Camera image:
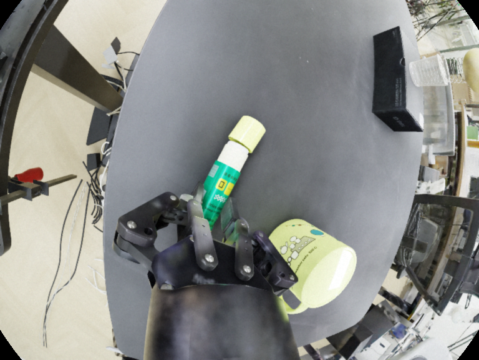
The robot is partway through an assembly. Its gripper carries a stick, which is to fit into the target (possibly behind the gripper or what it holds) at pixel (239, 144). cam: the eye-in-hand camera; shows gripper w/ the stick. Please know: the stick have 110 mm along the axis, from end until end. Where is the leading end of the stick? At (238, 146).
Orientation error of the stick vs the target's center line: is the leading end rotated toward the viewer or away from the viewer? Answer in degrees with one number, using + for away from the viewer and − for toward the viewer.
2

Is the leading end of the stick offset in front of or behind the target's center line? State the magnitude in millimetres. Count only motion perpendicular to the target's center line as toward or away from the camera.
Unclear from this view: probably between 14.0 mm in front and 10.0 mm behind. A closer look or another angle would help.

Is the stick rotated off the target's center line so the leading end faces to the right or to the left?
left

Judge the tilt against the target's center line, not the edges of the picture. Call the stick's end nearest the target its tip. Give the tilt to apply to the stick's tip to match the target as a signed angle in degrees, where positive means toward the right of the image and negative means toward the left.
+6°

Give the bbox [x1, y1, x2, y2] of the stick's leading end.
[228, 140, 249, 151]

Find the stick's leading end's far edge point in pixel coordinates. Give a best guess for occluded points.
(237, 148)

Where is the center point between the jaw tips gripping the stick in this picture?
(212, 197)

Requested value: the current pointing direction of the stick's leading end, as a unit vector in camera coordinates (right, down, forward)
[0.45, -0.89, 0.06]

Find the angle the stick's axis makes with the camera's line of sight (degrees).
78 deg

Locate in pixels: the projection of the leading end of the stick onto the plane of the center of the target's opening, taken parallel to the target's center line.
(239, 144)

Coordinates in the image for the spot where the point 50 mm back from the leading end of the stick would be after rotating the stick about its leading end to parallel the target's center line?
(212, 185)

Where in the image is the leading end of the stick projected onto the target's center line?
(238, 146)
